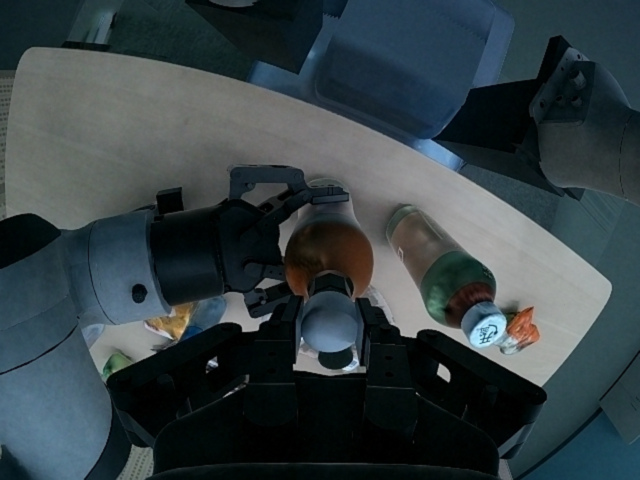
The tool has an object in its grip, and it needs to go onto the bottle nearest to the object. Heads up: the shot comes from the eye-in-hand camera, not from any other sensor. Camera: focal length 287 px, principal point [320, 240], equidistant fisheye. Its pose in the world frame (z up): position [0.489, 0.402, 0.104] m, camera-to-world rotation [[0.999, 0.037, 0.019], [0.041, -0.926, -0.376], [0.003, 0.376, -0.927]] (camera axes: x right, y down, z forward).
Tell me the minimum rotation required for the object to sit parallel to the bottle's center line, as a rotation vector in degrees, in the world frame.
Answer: [0, 2, 0]
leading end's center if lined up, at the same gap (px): [330, 308]
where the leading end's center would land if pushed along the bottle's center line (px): [329, 307]

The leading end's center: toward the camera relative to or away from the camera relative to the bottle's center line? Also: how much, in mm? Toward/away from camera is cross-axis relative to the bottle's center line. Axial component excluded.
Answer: away, 2.9 mm

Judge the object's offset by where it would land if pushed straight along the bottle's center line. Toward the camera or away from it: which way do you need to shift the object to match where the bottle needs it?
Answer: Toward
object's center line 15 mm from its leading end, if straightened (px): [330, 330]
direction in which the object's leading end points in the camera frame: [0.04, -0.38, 0.92]
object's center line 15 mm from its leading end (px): [329, 330]
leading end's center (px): [329, 312]

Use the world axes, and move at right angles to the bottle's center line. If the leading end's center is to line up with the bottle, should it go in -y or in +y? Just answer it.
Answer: +y
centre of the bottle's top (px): [330, 303]

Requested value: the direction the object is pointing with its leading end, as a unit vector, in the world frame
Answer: [0.04, 0.01, -1.00]
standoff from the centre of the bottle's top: 5.2 mm

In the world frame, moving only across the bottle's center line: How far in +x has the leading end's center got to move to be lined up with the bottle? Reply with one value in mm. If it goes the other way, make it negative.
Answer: 0.4
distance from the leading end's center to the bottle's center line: 2.9 mm
